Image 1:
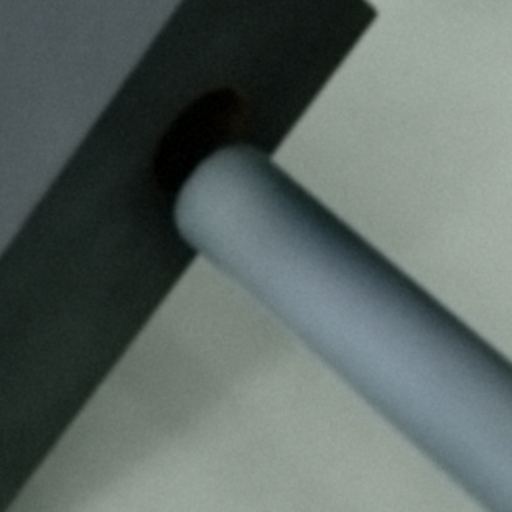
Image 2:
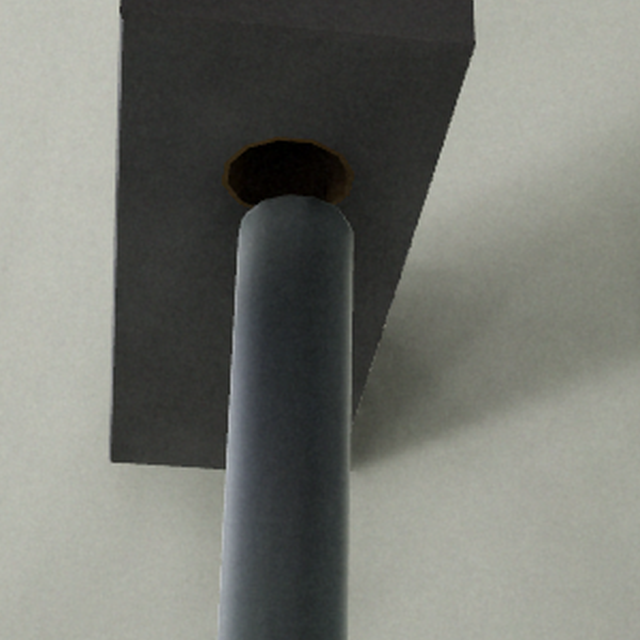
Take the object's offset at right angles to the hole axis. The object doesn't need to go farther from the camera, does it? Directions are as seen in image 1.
No, it doesn't.
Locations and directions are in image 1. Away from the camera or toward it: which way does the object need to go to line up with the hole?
toward
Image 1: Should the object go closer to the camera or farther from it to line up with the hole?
Closer
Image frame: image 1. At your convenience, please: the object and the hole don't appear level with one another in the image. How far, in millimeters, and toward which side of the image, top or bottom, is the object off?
Toward the bottom, 2 mm
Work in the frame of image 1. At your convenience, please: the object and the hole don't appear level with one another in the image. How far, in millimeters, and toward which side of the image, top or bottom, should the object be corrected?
Toward the top, 2 mm
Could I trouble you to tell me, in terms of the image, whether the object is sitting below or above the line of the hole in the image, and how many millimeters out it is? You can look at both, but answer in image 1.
Below, 2 mm
